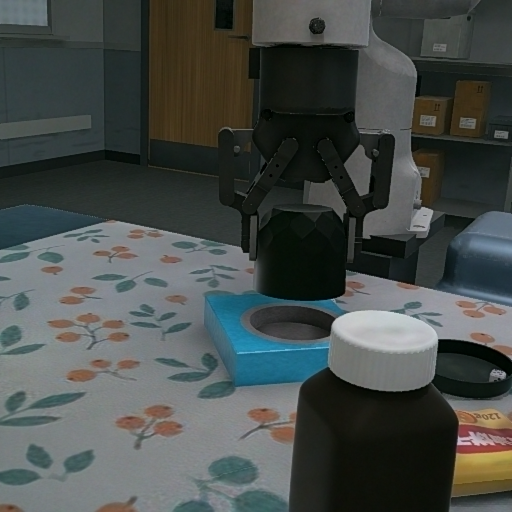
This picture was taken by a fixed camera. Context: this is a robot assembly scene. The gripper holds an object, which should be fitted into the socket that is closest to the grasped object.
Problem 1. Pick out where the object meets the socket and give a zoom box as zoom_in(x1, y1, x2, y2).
zoom_in(190, 200, 430, 440)
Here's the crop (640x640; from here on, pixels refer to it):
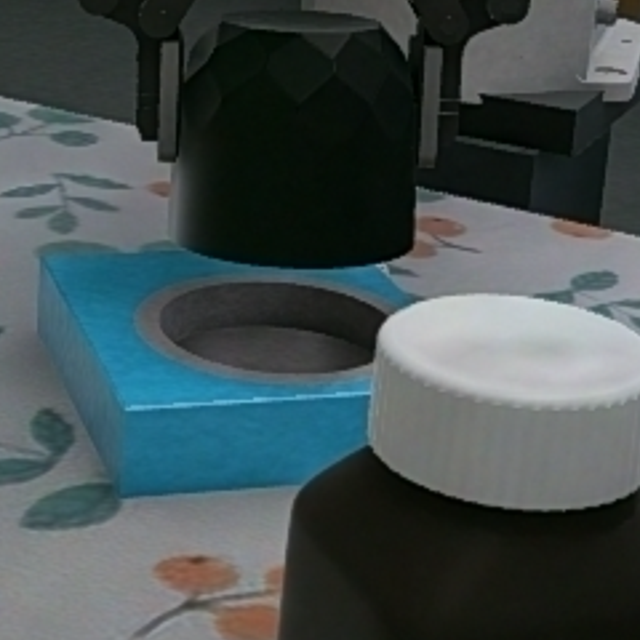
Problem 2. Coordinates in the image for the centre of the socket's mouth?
(278, 325)
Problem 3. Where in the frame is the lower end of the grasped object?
(290, 235)
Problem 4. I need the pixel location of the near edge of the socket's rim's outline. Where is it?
(274, 373)
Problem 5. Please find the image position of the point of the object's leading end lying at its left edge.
(167, 229)
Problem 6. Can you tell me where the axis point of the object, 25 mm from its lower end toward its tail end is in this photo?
(294, 156)
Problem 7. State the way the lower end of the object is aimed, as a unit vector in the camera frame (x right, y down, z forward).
[-0.03, 0.98, 0.21]
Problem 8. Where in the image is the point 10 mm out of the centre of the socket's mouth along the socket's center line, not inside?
(280, 296)
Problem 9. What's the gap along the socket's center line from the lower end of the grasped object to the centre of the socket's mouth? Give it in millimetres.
35.4 mm
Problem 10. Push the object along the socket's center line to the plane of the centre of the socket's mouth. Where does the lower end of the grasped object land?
(282, 342)
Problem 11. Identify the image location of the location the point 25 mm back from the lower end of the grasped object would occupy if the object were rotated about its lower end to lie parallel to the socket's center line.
(295, 158)
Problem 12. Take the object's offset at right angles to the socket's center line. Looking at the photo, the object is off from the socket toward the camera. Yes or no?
Yes
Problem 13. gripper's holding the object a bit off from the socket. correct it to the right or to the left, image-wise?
to the left
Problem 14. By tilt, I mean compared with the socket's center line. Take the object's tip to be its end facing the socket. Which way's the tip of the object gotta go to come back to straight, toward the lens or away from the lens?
Away
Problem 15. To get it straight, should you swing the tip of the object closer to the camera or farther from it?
farther
